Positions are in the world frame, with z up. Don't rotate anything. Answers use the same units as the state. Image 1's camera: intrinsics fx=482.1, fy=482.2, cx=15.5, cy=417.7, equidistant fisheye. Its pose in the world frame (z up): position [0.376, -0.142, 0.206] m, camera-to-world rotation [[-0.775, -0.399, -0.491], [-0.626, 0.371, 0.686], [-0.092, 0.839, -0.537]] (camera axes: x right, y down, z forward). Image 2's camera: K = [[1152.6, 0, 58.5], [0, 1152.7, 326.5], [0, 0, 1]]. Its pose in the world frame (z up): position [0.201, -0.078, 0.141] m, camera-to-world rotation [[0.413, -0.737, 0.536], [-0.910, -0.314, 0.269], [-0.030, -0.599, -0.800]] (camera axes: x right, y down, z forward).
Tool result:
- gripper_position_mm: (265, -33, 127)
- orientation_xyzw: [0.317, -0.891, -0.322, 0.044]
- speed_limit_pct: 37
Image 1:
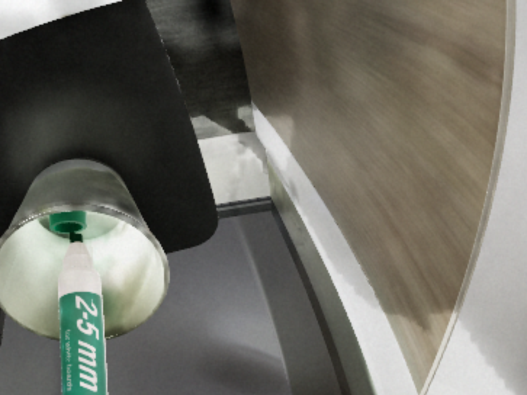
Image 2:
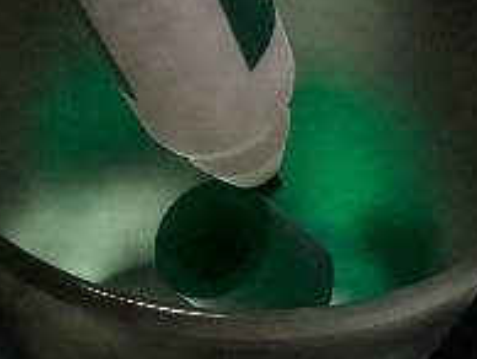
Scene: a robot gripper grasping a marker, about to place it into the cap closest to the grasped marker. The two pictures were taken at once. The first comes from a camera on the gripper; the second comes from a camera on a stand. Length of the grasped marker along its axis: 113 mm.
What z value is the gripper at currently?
127
